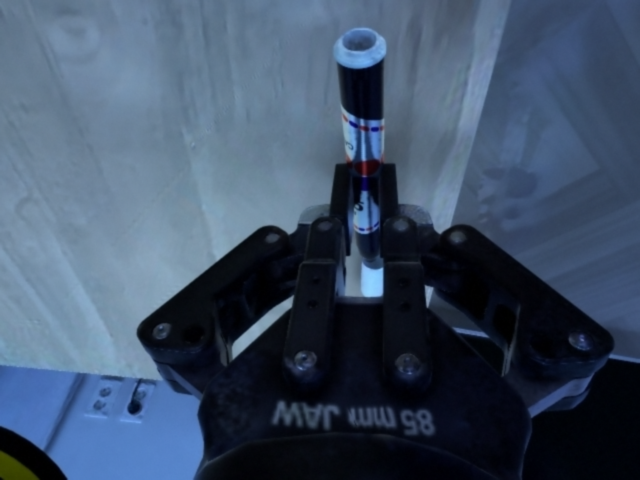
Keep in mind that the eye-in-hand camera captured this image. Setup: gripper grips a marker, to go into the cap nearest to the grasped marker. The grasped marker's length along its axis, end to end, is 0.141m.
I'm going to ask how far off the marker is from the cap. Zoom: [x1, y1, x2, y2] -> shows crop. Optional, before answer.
[320, 210, 420, 310]
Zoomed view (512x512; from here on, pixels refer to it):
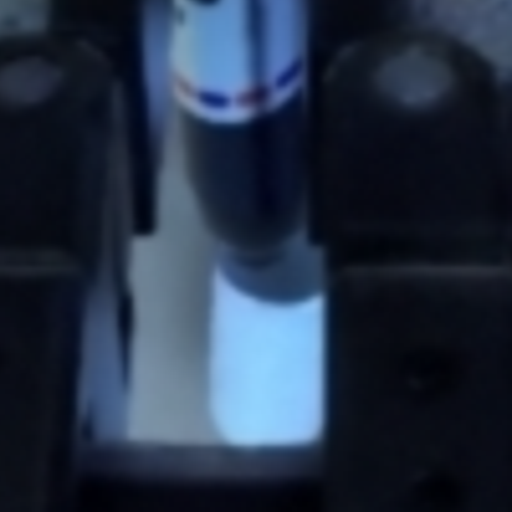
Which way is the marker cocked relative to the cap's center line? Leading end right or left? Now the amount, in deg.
3° right
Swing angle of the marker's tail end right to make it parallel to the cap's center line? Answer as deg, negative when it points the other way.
3
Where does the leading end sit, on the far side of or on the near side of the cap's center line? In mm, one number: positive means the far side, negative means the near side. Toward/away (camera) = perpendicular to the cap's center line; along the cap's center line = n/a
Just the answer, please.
-2.8
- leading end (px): (257, 263)
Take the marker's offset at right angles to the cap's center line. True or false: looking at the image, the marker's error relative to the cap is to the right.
False
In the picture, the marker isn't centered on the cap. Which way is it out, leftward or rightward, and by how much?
Leftward, 2.4 mm
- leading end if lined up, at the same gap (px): (280, 247)
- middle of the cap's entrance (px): (279, 257)
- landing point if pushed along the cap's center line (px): (256, 273)
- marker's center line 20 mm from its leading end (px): (252, 170)
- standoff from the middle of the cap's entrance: 1.7 mm
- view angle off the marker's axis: 29°
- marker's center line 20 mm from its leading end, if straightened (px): (266, 134)
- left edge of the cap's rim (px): (216, 252)
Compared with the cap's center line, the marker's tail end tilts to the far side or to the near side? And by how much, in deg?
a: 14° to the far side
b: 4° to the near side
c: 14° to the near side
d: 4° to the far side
c
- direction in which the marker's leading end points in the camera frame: [0.12, 0.52, 0.85]
